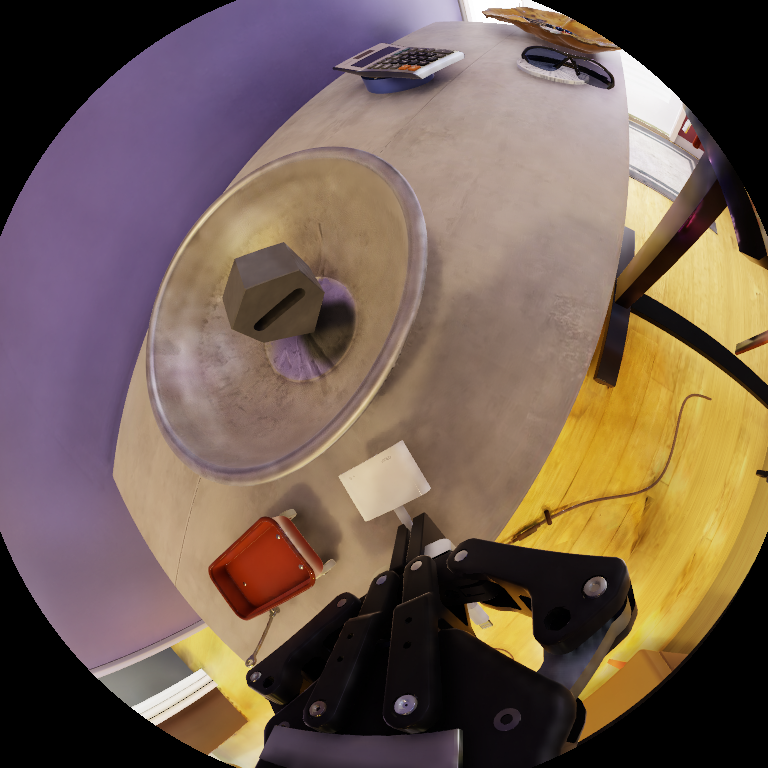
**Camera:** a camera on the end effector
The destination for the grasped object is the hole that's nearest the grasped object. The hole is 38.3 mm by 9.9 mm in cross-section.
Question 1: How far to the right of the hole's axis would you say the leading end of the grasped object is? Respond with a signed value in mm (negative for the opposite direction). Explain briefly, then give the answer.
Leading end at (369, 458), hole at (278, 310)
Gap along the axis ≈ 97.1 mm
Pushed straight in, it lands at (290, 310)
Its miss has a component of 10.2 px to the right
Scale that way ≈ 1.69 px/mm
Offset = 10.2 / 1.69 = 6.0 mm
Answer: 6.0
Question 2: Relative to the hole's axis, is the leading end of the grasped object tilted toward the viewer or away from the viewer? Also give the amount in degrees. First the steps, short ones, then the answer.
Leading end at (369, 458)
50 mm back along its center line: (421, 544)
If it were straight, that would be at (422, 546)
The difference has a component of 2.4 px away from the viewer
At about 0.54 px/mm, that's 2.4 / 0.54 = 4.4 mm
Its tail end leans asin(4.4 / 50) = 5° that way, so its leading end points toward the viewer
Answer: 5° toward
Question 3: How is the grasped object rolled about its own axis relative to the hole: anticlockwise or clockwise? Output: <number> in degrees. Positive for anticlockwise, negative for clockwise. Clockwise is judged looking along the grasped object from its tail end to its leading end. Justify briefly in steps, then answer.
Across its leading end, its midline runs from (339, 475) to (402, 440)
Matched to the hole, that would run from (338, 475) to (402, 439)
So it's rolled about 2° anticlockwise
Answer: 2
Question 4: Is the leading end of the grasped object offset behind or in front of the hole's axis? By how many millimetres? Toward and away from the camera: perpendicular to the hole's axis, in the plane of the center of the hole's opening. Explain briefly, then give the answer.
Leading end at (369, 458), hole at (278, 310)
Gap along the axis ≈ 97.1 mm
Pushed straight in, it lands at (290, 310)
Its miss has a component of 5.1 px away from the viewer
Scale that way ≈ 1.04 px/mm
Offset = 5.1 / 1.04 = 4.9 mm
Answer: 4.9 mm behind
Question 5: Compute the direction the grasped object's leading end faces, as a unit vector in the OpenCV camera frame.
[-0.50, -0.84, 0.19]
